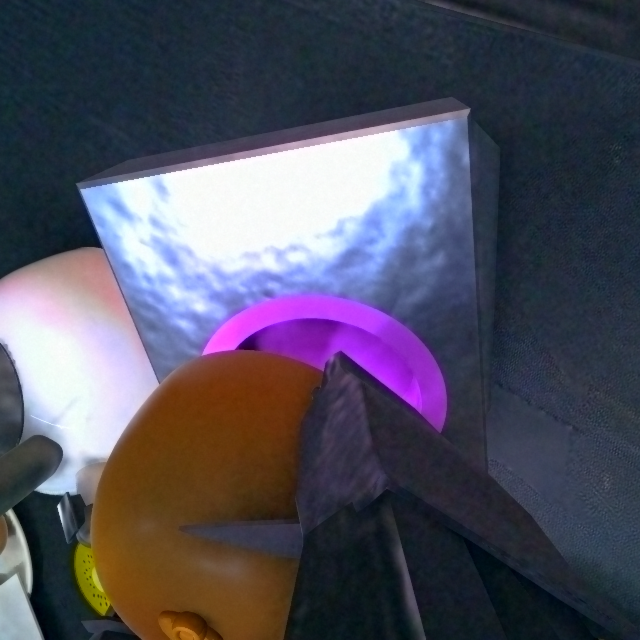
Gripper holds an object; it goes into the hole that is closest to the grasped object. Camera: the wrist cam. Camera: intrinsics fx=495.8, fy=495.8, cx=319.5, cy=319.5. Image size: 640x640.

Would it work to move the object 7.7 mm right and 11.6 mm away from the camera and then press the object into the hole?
No. Swing the object's rear end 7° right, pivoting on its leading end. Then make that move, and guide it straight in.

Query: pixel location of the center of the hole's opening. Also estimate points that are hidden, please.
[319, 404]

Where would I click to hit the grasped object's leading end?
[270, 456]

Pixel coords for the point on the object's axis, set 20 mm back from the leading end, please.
[228, 549]

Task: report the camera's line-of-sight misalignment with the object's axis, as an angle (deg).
45

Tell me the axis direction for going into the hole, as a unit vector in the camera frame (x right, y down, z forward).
[0.10, -0.48, 0.87]

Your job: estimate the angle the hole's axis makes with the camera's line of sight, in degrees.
39

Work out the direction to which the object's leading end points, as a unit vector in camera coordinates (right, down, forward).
[0.22, -0.43, 0.88]

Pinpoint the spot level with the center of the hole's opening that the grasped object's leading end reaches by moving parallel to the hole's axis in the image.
[295, 360]

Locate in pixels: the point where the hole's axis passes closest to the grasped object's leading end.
[303, 508]
